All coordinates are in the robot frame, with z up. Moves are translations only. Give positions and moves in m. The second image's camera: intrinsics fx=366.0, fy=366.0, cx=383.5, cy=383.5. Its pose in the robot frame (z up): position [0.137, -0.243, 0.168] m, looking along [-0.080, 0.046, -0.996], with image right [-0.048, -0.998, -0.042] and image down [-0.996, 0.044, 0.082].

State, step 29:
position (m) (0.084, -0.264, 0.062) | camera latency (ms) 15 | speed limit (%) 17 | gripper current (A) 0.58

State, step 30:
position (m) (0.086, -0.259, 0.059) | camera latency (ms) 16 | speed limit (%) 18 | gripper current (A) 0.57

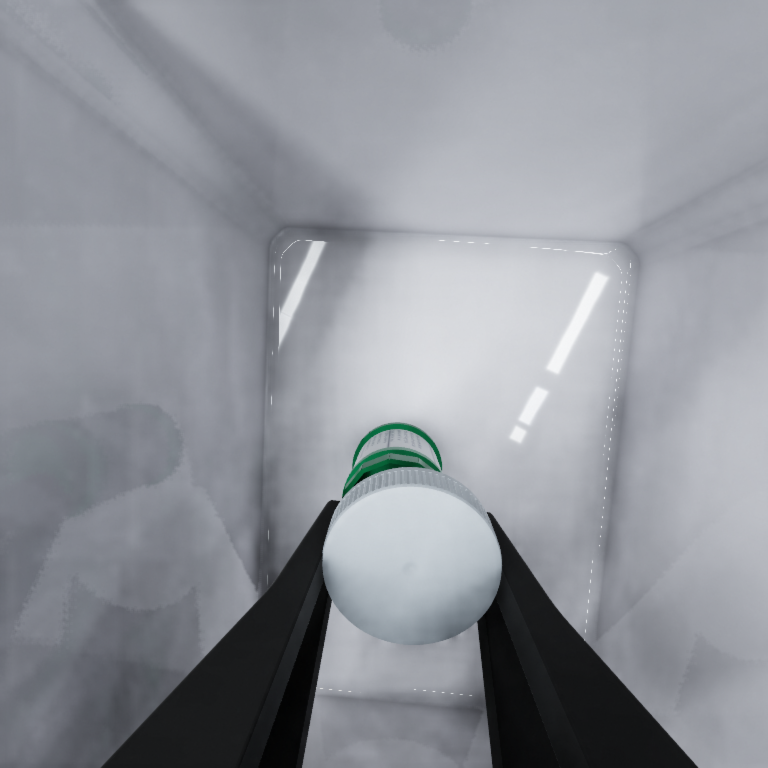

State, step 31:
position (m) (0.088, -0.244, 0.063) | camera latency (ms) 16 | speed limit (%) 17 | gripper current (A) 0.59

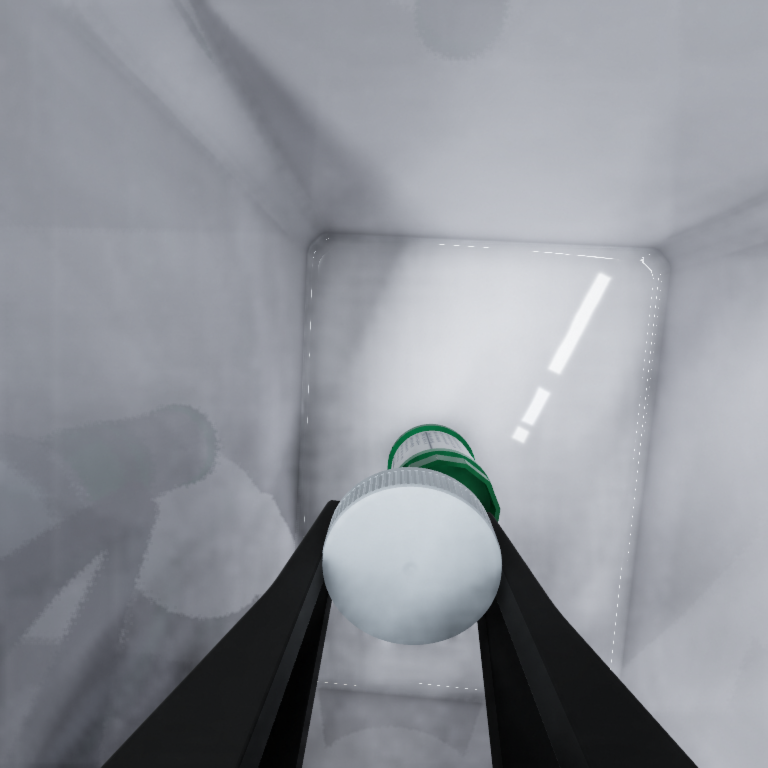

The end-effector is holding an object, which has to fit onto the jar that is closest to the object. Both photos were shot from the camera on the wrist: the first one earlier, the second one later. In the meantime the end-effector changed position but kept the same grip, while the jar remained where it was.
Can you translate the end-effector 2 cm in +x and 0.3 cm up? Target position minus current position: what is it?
(0.020, 0.000, 0.003)
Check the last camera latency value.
16 ms
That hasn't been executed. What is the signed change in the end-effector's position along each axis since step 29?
(0.004, 0.020, 0.001)
